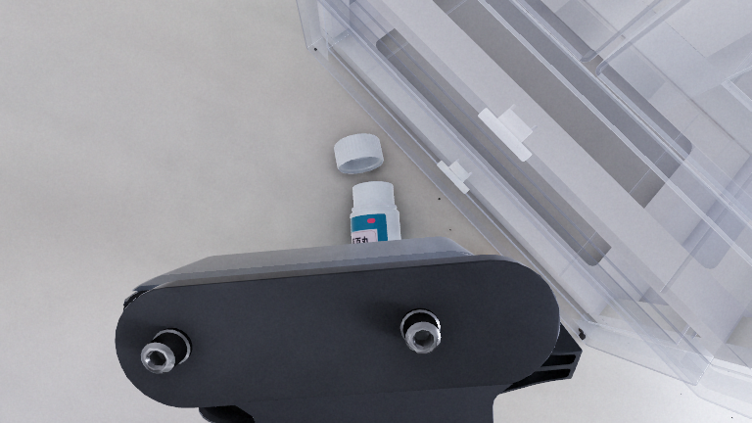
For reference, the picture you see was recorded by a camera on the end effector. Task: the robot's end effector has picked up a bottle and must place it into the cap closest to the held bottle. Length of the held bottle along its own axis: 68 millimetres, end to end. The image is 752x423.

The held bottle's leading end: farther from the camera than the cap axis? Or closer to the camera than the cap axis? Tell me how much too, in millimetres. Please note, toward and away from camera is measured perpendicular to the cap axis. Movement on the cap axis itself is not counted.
Hard to tell from this view: somewhere between 0.0 mm and 10.0 mm farther. A closer look or another angle would help.
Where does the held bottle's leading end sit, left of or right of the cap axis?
Right
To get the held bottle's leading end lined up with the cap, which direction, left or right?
Left
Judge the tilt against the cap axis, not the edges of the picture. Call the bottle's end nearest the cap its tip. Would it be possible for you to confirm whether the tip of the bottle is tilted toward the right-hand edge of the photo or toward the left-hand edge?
It is tilted toward the right-hand edge.
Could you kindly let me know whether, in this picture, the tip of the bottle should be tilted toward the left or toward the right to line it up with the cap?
The tip should be tilted toward the left.
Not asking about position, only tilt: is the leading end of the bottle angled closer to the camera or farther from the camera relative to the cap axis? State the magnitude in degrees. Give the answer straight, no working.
1 degree farther
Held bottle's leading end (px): (372, 187)
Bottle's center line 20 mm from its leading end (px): (374, 213)
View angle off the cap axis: 71 degrees
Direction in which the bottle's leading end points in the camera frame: [-0.07, -0.98, 0.17]
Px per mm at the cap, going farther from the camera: 0.4
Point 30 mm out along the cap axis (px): (368, 203)
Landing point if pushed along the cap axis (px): (368, 165)
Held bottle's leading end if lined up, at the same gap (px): (365, 188)
